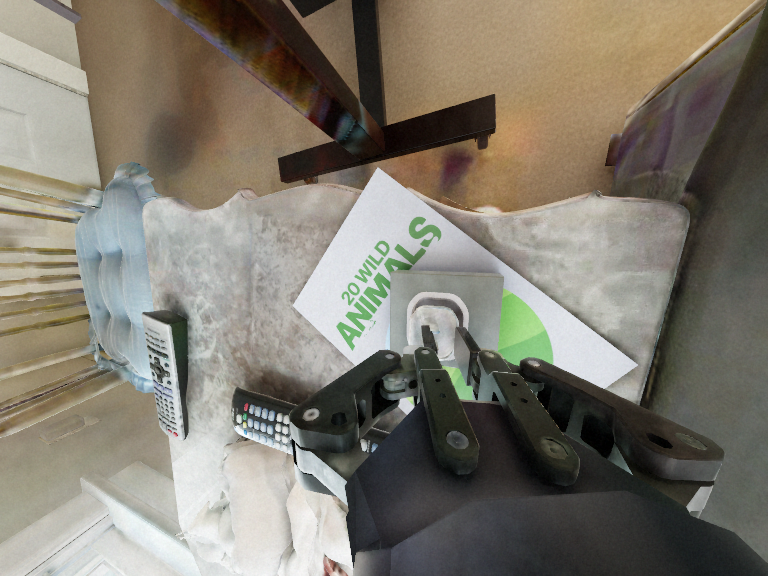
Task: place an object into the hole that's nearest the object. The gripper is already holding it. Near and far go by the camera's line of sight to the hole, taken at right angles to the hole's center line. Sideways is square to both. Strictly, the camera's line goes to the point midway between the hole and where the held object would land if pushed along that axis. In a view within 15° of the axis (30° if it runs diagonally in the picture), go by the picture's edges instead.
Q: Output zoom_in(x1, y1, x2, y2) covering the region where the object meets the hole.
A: zoom_in(390, 260, 530, 400)
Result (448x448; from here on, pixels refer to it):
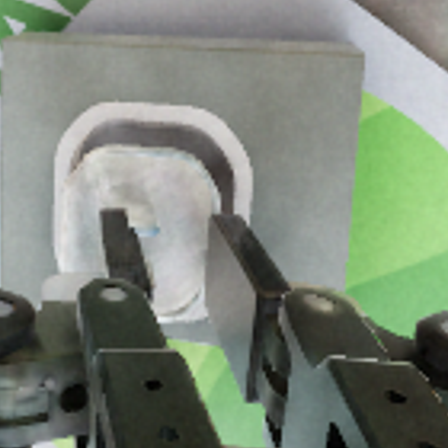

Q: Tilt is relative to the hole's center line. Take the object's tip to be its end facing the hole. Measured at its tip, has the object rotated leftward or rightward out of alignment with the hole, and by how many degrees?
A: Leftward, 13°

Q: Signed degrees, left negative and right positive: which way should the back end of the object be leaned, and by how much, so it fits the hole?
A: -13°

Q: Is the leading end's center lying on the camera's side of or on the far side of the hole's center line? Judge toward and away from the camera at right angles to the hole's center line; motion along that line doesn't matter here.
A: Far side

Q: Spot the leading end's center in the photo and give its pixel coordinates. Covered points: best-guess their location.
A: [136, 231]

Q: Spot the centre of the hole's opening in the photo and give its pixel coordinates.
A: [147, 212]

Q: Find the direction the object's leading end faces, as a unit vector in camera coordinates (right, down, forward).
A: [0.12, -0.19, 0.98]

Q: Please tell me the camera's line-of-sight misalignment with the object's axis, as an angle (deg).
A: 22 degrees

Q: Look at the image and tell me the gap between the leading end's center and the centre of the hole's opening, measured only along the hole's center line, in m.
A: 0.0045 m

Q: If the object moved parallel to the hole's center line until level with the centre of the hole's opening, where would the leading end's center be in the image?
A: [139, 225]
